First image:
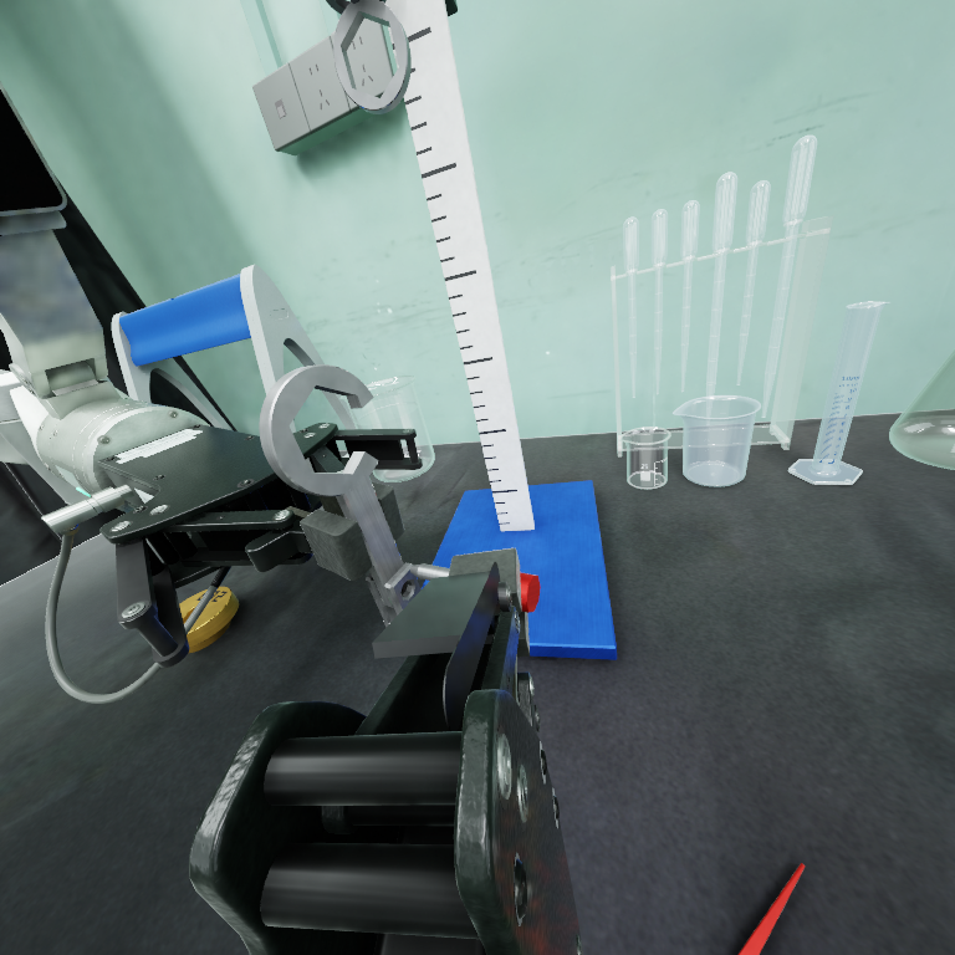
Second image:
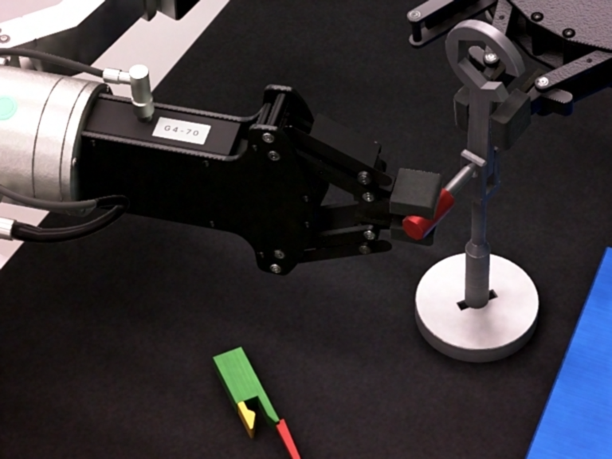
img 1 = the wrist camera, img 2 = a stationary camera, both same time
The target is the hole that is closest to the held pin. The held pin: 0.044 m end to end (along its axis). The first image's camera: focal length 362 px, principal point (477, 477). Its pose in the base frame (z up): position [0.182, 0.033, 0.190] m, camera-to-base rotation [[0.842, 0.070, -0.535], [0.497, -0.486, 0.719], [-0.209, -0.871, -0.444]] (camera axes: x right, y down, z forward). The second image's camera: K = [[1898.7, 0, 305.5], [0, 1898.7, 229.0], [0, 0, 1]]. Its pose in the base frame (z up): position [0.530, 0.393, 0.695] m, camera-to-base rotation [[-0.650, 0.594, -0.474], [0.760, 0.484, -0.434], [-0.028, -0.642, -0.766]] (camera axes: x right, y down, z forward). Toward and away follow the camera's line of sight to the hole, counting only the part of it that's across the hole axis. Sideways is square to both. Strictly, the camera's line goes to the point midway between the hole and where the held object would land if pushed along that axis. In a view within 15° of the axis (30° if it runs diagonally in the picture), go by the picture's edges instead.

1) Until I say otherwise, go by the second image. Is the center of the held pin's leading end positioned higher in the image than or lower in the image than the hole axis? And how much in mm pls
Higher, 0.6 mm
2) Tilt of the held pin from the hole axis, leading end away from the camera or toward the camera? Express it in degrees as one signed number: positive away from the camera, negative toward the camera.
3.7
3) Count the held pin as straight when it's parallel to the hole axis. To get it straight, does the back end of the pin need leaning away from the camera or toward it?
Away from the camera
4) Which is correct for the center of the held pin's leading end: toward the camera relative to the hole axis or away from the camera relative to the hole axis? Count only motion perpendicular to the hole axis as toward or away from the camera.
Toward
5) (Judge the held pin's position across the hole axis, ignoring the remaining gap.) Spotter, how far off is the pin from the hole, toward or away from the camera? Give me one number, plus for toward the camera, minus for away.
+7.8 mm
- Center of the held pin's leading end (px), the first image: (412, 569)
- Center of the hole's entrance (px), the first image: (408, 589)
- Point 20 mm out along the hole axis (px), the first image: (455, 605)
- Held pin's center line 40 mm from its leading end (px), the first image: (521, 591)
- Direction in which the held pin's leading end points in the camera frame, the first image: [-0.86, -0.03, 0.50]
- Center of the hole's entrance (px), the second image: (471, 170)
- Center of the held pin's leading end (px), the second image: (474, 165)
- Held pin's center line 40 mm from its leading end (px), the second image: (417, 224)
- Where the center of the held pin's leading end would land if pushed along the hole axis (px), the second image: (477, 162)
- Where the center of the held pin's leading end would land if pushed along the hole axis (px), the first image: (407, 567)
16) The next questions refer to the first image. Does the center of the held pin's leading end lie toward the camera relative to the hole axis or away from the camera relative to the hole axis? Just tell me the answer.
Toward
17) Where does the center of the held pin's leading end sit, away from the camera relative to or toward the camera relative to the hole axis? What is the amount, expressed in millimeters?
Toward, 4.1 mm
